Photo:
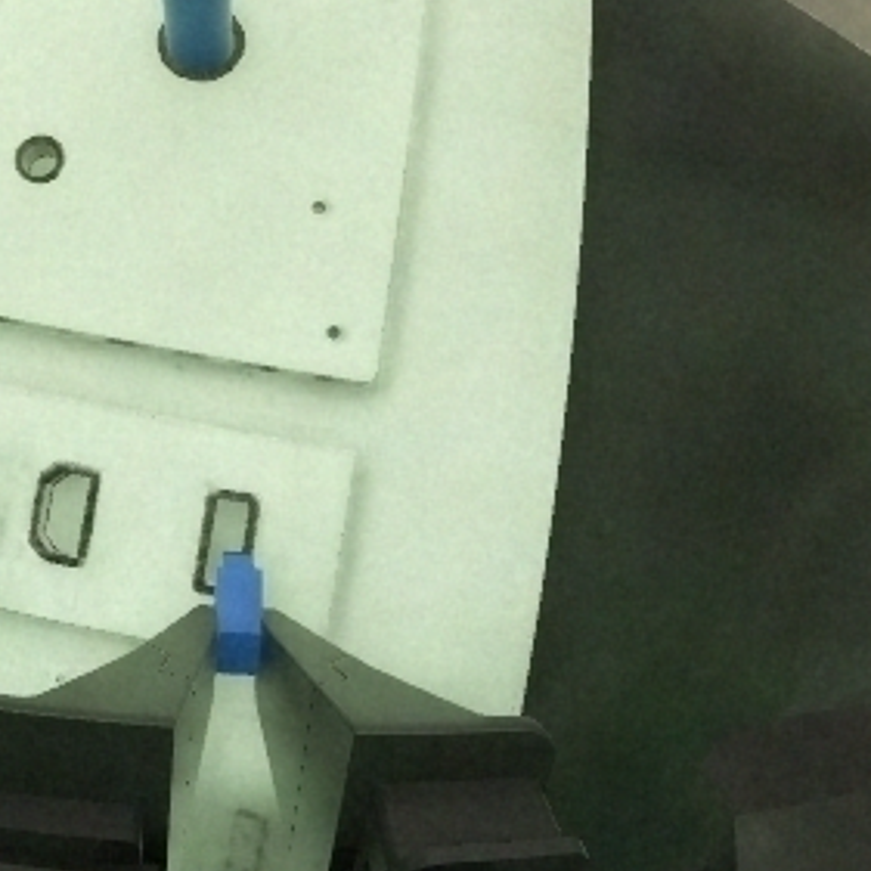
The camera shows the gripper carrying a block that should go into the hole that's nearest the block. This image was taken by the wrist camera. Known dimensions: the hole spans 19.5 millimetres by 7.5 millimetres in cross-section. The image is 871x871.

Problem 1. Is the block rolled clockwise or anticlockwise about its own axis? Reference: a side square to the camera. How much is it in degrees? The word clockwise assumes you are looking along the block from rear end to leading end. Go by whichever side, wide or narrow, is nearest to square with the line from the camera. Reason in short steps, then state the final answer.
Across its leading end, its midline runs from [219, 588] to [249, 590]
Square to the camera, that would run from [219, 590] to [249, 588]
So it's rolled about 7° clockwise
Answer: Clockwise, 7°

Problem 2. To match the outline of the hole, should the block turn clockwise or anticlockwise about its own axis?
Clockwise

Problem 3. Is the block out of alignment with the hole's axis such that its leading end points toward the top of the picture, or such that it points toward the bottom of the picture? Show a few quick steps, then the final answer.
Leading end at [234, 589]
20 mm back along its center line: [237, 636]
If it were straight, that would be at [235, 598]
The difference has a component of 38.9 px toward the bottom of the picture
At about 4.97 px/mm, that's 38.9 / 4.97 = 7.8 mm
Its rear end leans asin(7.8 / 20) = 23° that way, so its leading end points toward the top of the picture
Answer: Up

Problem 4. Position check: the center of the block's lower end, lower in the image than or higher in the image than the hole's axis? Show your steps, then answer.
Leading end at [234, 589], hole at [226, 543]
Gap along the axis ≈ 4.5 mm
Pushed straight in, it lands at [234, 587]
Its miss has a component of 43.6 px toward the bottom of the picture
Scale that way ≈ 4.47 px/mm
Offset = 43.6 / 4.47 = 9.8 mm
Answer: Lower

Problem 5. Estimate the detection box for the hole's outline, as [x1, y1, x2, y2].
[202, 498, 250, 589]
